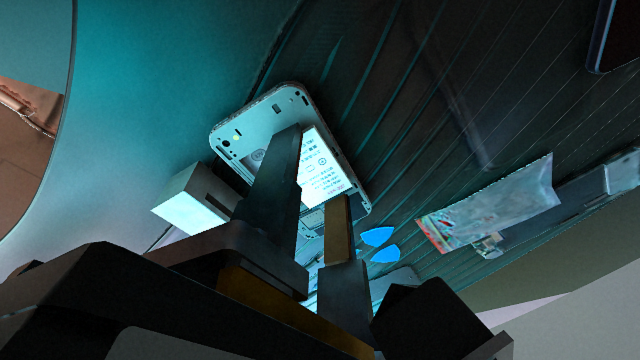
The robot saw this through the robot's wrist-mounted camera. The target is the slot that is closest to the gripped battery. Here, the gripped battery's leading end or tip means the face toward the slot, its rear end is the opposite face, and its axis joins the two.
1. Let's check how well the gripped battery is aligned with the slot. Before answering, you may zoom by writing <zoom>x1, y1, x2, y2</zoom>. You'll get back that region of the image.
<zoom>160, 50, 400, 290</zoom>
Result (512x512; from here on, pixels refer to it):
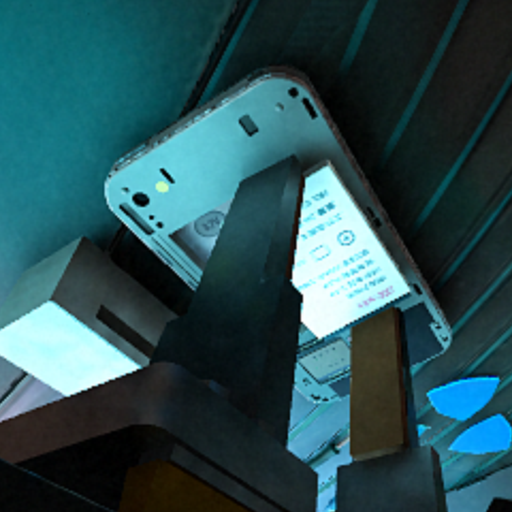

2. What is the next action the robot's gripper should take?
Shift the gripped battery 4.7 mm down in the image and 5.8 mm towards the camera. Then guide it straight in.

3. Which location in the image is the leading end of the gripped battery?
(275, 288)

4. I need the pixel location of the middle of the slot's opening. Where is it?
(166, 363)

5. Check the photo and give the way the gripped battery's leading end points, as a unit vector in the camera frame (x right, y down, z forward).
[-0.86, 0.47, 0.21]

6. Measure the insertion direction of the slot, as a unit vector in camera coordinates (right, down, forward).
[-0.87, 0.45, 0.21]

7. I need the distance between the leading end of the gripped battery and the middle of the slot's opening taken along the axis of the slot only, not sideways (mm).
39.2

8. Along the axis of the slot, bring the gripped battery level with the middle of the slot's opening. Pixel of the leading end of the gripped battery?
(168, 344)
